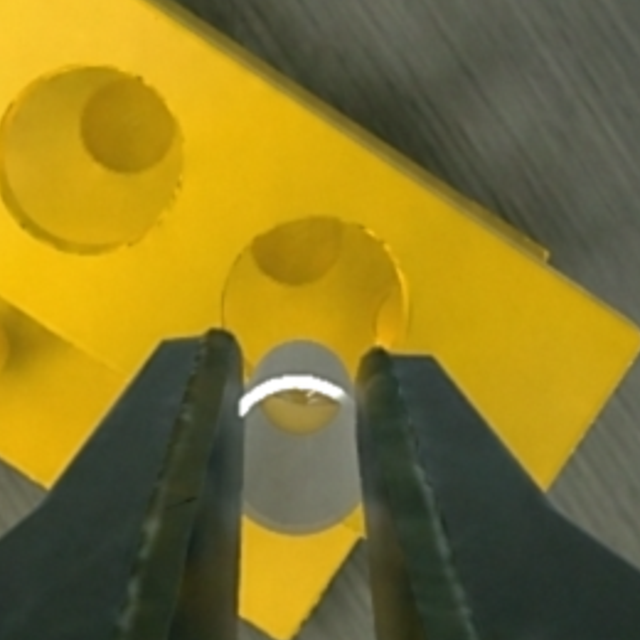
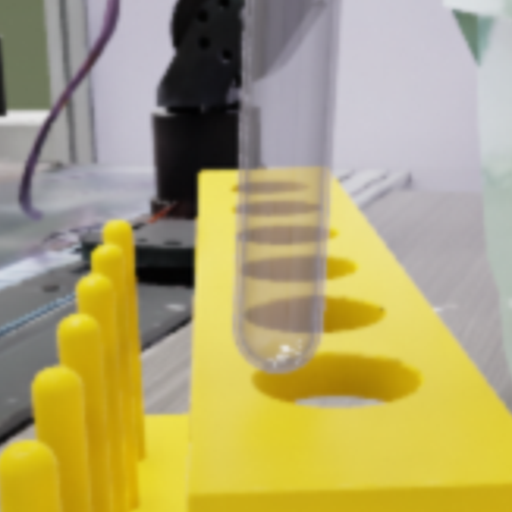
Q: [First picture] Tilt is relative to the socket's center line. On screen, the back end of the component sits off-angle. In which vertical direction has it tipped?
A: Up

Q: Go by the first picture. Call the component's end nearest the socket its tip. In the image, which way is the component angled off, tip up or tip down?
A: Tip down

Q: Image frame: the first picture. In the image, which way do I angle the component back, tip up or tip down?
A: Tip up

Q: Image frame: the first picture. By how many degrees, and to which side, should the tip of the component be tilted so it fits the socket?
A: 2.2° to the left

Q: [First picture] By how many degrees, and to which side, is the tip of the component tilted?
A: 2.2° to the right

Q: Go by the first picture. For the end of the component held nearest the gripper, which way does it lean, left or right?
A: left

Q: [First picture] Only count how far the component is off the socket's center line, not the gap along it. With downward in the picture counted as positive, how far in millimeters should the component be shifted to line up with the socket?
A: -8.6 mm

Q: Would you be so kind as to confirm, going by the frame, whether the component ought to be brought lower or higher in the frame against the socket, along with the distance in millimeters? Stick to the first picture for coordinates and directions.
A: Higher, 8.6 mm

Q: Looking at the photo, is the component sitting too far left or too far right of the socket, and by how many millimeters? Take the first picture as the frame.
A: Too far left, 1.9 mm

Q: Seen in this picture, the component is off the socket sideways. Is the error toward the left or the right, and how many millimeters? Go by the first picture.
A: Toward the left, 1.9 mm
